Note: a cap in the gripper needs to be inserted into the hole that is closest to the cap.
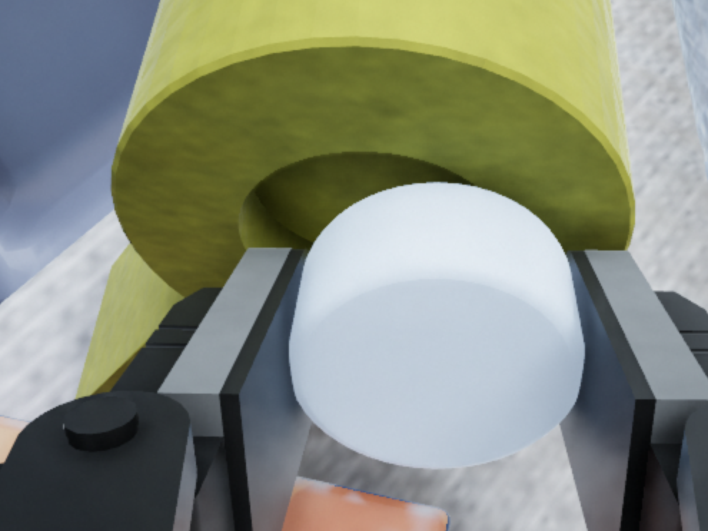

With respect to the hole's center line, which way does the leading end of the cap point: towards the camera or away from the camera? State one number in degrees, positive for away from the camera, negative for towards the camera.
17

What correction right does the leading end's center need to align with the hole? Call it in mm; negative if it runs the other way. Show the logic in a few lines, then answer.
Leading end at [435, 289], hole at [373, 241]
Gap along the axis ≈ 6.4 mm
Pushed straight in, it lands at [437, 245]
Its miss has a component of 64.3 px right
Scale that way ≈ 8.12 px/mm
Offset = 64.3 / 8.12 = 7.9 mm
Answer: -7.9

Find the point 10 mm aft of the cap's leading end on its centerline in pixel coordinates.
[435, 349]

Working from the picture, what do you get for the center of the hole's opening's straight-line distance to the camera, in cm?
10.4 cm

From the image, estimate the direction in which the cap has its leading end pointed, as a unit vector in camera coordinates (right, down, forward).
[0.03, -0.67, 0.74]

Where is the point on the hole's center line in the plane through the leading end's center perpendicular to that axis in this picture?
[369, 285]

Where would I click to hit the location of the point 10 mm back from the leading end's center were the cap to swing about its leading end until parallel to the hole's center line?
[433, 364]
